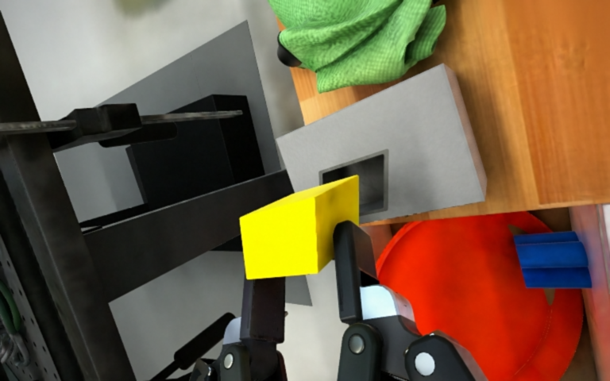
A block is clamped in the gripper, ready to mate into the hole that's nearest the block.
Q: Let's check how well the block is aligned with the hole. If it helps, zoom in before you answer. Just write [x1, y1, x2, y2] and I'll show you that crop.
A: [270, 120, 430, 280]
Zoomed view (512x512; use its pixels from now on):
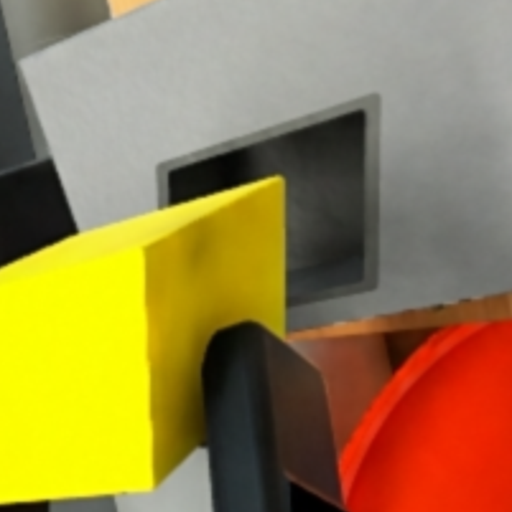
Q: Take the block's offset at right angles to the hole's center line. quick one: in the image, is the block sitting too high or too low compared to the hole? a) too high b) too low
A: b
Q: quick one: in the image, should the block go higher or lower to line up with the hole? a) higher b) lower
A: a
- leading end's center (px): (175, 296)
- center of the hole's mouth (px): (261, 223)
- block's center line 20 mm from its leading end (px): (107, 339)
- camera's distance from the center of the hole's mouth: 17.6 cm
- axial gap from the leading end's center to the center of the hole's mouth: 33 mm
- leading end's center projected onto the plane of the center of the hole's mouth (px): (258, 242)
